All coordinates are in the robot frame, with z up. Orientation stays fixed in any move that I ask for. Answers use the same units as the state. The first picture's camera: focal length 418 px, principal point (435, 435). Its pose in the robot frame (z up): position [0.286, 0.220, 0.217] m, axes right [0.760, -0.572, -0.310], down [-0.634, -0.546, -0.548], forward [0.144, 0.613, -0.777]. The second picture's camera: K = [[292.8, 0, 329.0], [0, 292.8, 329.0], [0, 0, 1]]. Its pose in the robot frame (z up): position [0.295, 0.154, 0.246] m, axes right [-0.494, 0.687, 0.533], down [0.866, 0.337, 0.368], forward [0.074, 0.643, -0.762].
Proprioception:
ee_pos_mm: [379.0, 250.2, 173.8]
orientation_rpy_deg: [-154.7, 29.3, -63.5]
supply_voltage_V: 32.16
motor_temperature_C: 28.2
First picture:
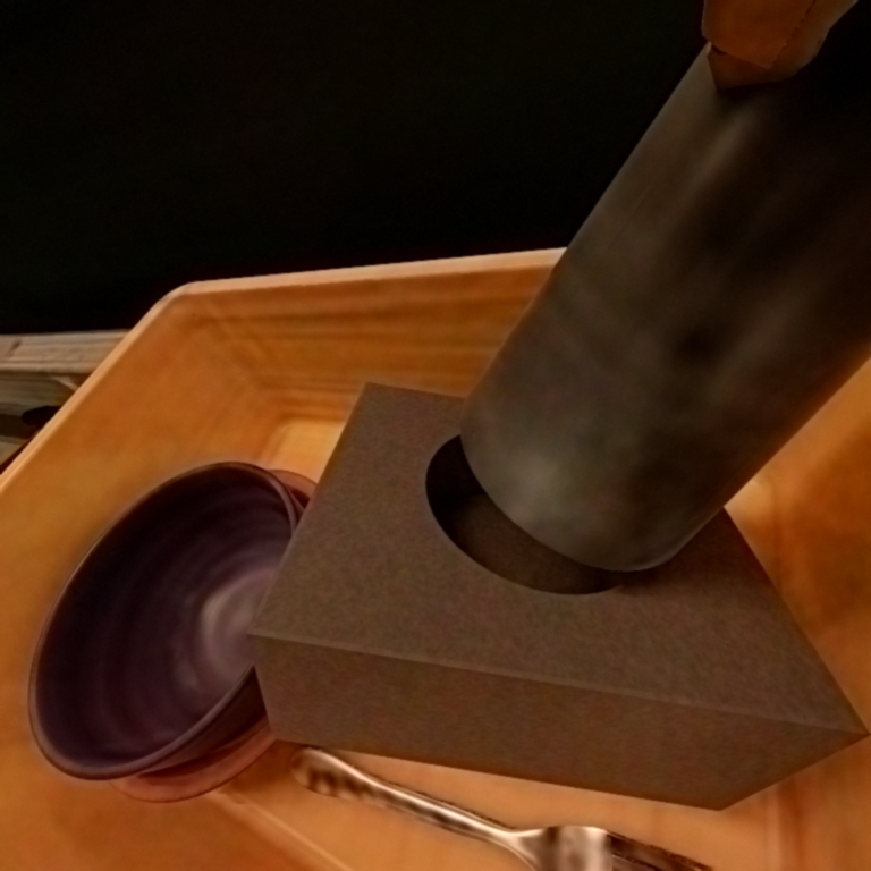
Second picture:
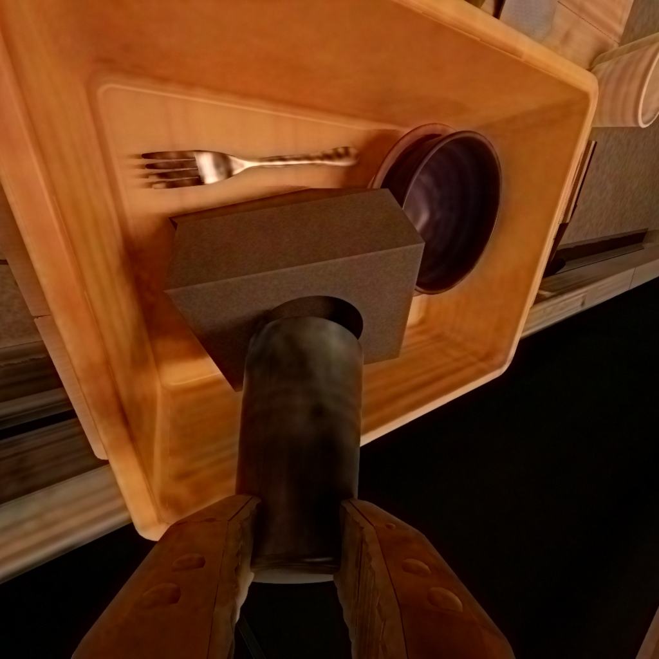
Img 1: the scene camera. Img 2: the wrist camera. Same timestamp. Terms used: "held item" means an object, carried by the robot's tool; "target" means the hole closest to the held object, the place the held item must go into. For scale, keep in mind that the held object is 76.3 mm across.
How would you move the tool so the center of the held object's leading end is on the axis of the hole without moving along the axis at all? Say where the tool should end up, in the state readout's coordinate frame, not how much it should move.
[376.3, 255.8, 175.4]
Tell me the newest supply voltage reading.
32.16 V
